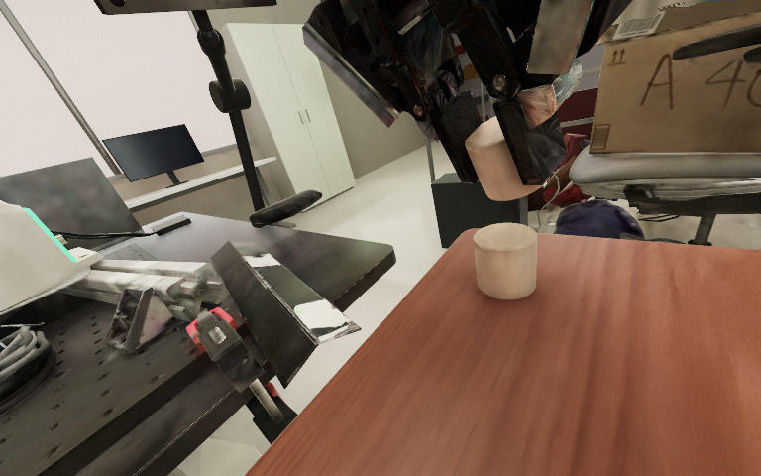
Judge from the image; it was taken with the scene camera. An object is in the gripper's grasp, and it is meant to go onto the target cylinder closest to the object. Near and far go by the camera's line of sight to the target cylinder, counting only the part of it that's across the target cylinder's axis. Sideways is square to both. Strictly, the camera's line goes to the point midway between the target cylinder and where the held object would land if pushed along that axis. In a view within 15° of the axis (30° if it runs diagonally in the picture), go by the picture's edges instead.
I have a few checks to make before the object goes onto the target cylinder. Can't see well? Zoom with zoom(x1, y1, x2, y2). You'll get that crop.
zoom(370, 80, 600, 310)
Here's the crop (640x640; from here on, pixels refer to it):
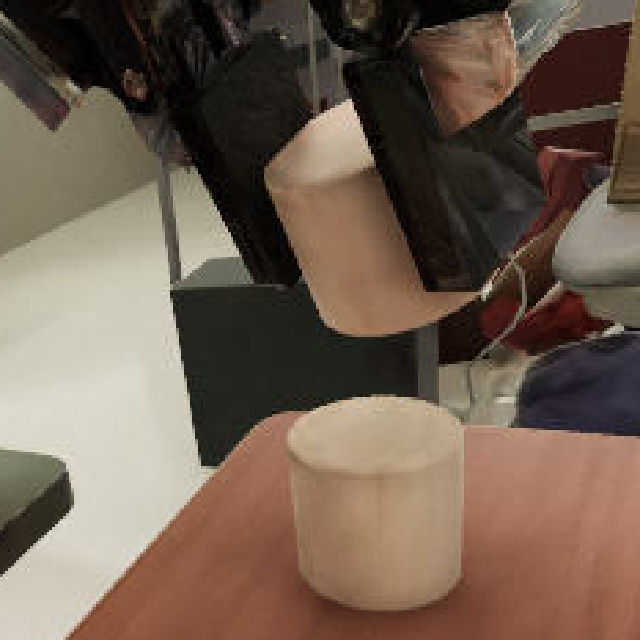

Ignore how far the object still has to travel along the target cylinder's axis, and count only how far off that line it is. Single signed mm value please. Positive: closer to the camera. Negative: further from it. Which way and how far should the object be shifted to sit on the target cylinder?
10

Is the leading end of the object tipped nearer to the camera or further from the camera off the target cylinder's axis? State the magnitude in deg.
Further, 15 deg

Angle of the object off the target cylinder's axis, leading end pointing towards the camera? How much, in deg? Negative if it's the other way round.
-15
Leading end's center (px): x=405, y=282
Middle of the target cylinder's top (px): x=371, y=430
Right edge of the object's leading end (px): x=502, y=252
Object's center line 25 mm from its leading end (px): x=359, y=155
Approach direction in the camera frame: [0.25, 0.87, 0.42]
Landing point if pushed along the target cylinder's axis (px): x=409, y=402
